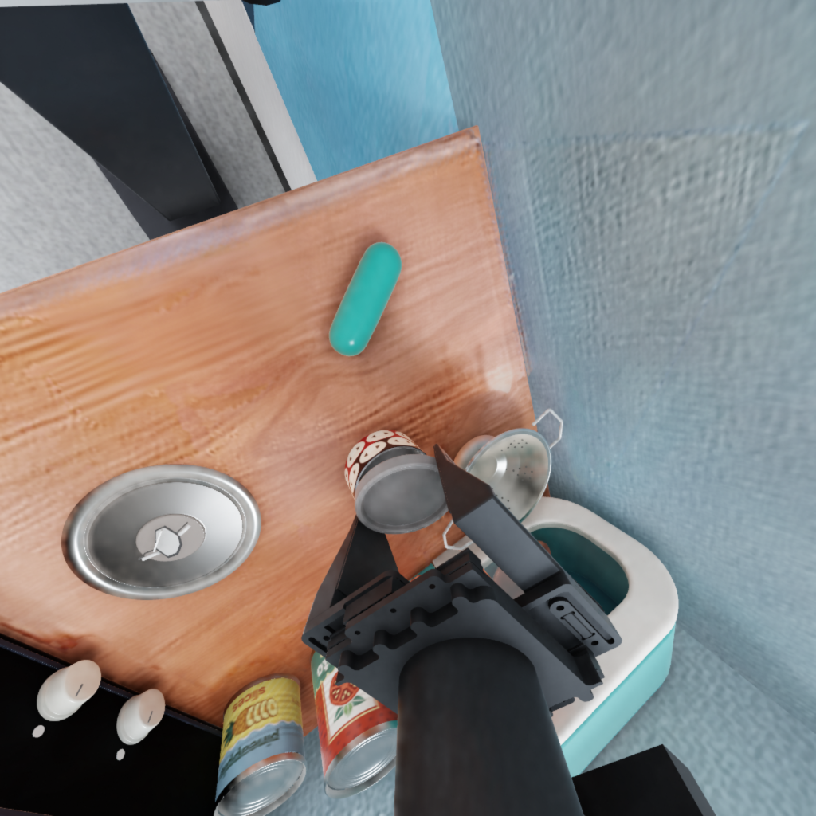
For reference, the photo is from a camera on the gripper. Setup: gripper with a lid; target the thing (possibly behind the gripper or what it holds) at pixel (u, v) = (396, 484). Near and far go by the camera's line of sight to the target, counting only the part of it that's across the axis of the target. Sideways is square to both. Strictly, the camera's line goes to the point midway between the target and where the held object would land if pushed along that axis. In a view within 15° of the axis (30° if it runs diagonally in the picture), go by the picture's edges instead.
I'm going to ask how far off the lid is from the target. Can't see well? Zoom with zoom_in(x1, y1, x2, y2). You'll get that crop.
zoom_in(330, 380, 510, 560)
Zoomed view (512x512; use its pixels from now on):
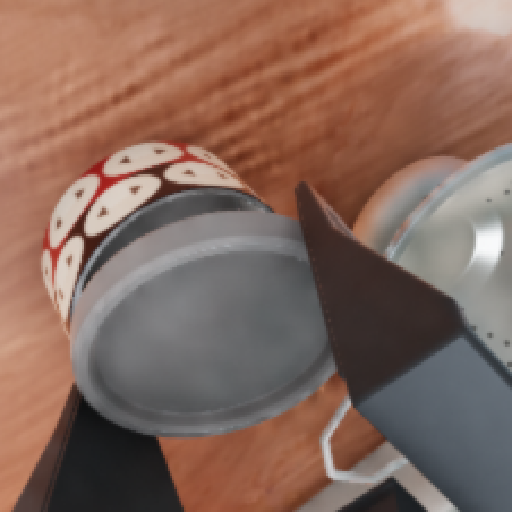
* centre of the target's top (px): [188, 297]
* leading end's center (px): [213, 316]
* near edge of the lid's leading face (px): [147, 231]
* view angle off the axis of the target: 40°
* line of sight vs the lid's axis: 51°
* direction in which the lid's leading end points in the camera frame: [-0.21, -0.54, 0.81]
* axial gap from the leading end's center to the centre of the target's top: 19 mm
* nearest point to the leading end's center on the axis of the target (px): [219, 340]
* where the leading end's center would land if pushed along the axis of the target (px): [183, 274]
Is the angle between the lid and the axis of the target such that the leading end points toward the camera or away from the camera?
toward
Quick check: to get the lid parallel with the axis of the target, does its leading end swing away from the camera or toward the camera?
away
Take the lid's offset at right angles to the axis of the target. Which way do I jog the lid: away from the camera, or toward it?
away
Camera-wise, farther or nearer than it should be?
Nearer
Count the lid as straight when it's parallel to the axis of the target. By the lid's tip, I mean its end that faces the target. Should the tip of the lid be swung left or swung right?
It should be swung left.
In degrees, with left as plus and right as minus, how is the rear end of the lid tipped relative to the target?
+16°
